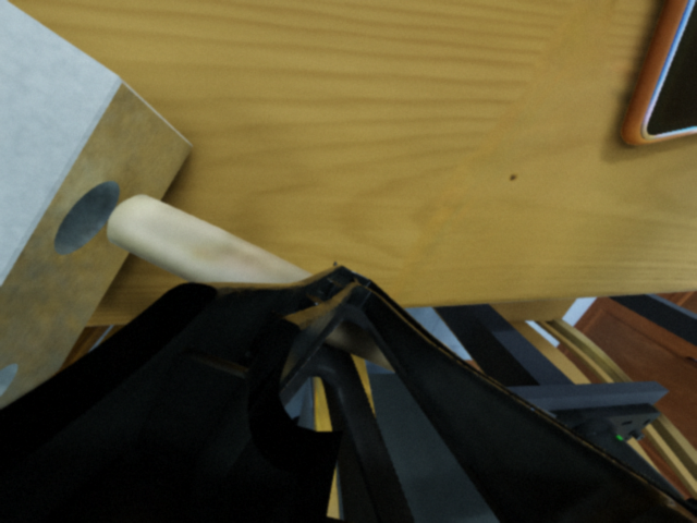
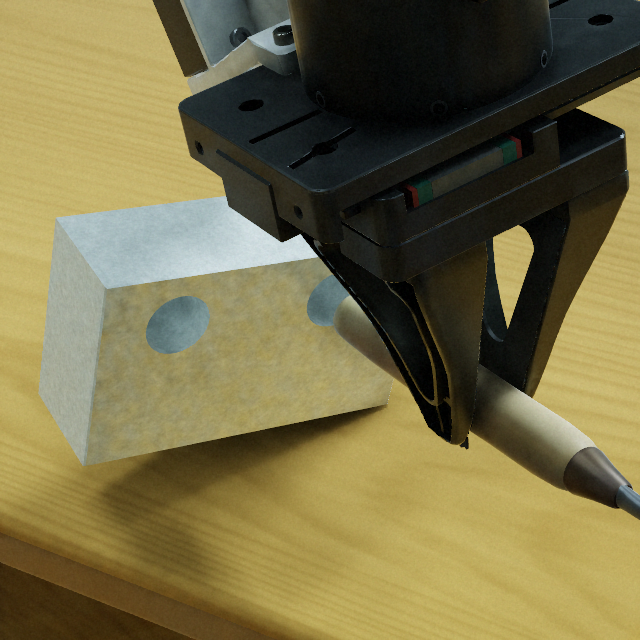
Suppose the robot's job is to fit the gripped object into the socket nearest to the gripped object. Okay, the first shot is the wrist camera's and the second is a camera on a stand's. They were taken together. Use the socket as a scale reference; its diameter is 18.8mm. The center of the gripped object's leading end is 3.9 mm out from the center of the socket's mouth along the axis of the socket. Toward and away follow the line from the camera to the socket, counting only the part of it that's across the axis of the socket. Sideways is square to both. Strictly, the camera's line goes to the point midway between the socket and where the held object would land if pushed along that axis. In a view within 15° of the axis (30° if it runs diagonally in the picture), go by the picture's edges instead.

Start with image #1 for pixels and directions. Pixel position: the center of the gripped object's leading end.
(122, 215)
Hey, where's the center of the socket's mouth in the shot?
(90, 217)
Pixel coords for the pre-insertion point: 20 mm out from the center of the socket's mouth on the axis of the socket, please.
(185, 259)
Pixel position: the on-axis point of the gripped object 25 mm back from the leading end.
(224, 263)
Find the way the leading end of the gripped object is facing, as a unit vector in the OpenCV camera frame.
[-0.85, -0.46, -0.24]
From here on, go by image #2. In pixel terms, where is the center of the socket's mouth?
(336, 298)
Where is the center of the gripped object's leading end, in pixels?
(349, 313)
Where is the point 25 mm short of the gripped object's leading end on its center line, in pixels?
(400, 347)
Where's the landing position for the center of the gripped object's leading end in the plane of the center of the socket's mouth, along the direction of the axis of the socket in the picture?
(342, 305)
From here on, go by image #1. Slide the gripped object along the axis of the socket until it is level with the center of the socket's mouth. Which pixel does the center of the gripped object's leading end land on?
(103, 206)
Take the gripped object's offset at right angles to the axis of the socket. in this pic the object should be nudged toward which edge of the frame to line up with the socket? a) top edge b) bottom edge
b
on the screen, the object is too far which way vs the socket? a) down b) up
b
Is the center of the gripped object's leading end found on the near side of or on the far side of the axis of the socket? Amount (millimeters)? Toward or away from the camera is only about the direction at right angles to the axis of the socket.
Far side, 2.0 mm
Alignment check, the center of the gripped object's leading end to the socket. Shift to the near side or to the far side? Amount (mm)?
Near side, 2.0 mm
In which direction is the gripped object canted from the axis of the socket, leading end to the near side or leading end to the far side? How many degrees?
Far side, 12 degrees
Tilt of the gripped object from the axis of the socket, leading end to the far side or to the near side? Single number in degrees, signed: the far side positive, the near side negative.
12
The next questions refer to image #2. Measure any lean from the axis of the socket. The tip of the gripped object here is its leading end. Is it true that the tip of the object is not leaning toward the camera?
Yes
